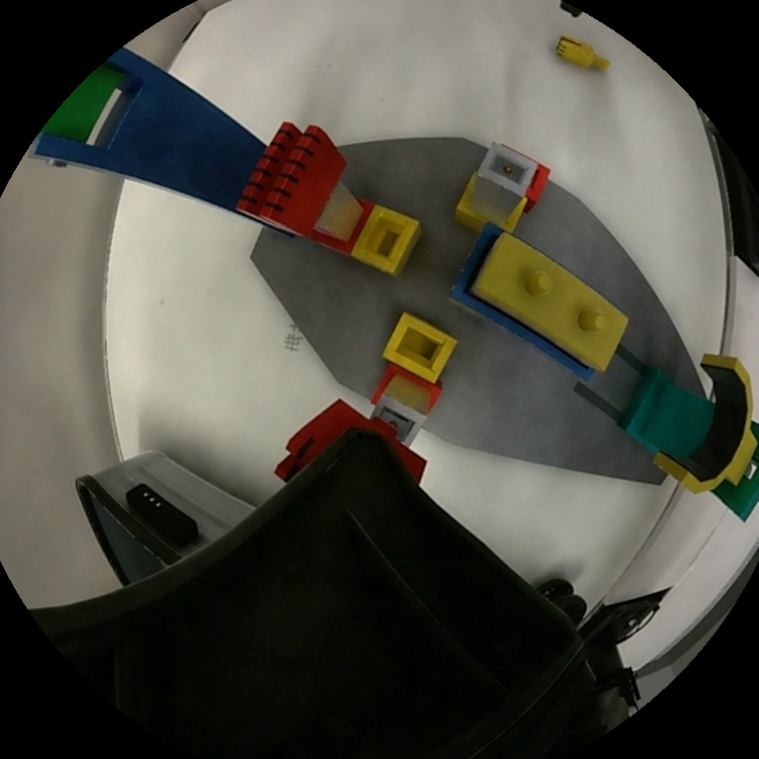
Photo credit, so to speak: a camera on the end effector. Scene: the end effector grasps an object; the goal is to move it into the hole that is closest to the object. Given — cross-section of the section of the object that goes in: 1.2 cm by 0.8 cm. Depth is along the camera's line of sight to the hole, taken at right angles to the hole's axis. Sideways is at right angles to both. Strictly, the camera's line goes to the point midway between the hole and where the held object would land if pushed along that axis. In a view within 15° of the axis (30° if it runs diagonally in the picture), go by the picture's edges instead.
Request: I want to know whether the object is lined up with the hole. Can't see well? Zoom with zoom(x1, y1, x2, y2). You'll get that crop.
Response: zoom(320, 380, 430, 490)
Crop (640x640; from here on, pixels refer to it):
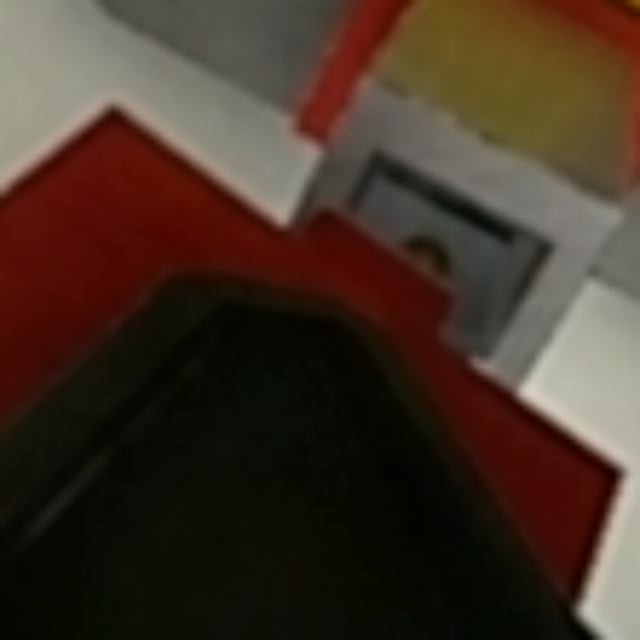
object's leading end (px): [382, 264]
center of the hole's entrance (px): [431, 257]
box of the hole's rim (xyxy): [317, 155, 548, 356]
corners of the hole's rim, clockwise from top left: [378, 155], [548, 246], [483, 356], [317, 267]
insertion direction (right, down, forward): [0.20, -0.22, 0.96]
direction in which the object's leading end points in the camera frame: [0.31, -0.28, 0.91]
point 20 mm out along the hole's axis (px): [385, 369]
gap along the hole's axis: 1.3 mm
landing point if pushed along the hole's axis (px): [385, 257]
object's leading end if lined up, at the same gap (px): [429, 264]
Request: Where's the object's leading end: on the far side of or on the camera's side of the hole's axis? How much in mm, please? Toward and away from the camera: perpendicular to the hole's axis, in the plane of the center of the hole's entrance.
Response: far side, 1.6 mm
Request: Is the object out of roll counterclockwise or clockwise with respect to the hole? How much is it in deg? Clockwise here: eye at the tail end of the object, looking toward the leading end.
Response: clockwise, 6.2°
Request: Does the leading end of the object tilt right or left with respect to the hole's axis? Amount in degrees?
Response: right, 5.0°
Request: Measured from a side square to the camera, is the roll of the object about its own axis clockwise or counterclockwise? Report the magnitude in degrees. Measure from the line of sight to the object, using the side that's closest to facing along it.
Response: clockwise, 1.2°
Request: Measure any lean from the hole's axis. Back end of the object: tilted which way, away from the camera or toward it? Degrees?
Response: Away from the camera, 6.6°
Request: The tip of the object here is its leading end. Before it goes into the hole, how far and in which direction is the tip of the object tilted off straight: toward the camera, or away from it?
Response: 6.6° toward the camera
